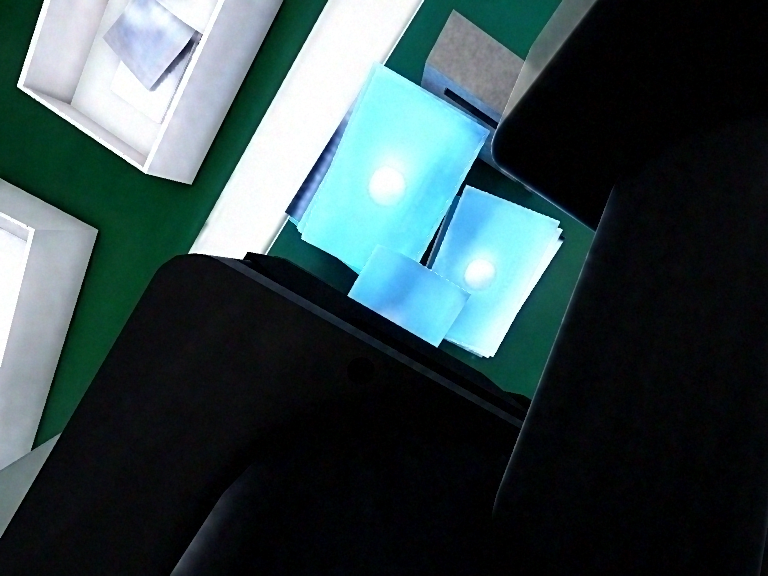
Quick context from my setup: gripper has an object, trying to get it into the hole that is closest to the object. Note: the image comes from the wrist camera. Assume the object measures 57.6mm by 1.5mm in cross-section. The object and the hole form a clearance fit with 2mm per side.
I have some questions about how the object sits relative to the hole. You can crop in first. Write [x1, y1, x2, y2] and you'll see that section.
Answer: [240, 20, 640, 420]
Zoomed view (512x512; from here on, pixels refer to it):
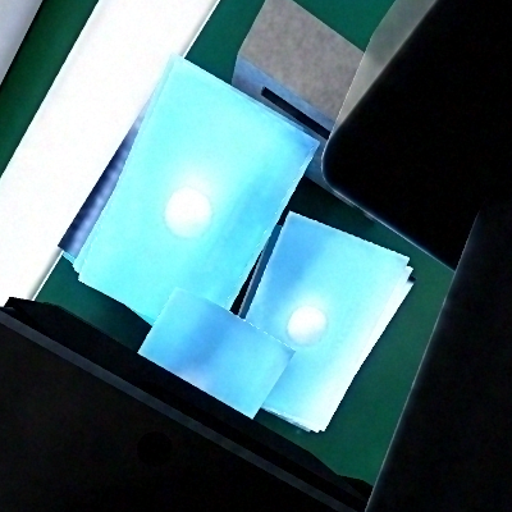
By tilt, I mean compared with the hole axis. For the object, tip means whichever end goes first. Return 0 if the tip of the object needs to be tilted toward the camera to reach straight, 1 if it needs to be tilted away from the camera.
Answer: 0
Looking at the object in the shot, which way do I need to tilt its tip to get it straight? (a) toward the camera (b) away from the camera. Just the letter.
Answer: a
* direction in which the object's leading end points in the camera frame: [0.50, -0.86, -0.12]
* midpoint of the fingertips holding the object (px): [164, 436]
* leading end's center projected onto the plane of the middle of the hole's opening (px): [344, 148]
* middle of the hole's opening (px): [332, 138]
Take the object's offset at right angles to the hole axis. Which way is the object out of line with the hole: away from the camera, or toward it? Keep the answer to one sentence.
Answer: It is out of line away from the camera.
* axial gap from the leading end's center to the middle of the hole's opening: 72.8 mm
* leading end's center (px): [238, 316]
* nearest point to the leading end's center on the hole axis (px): [226, 309]
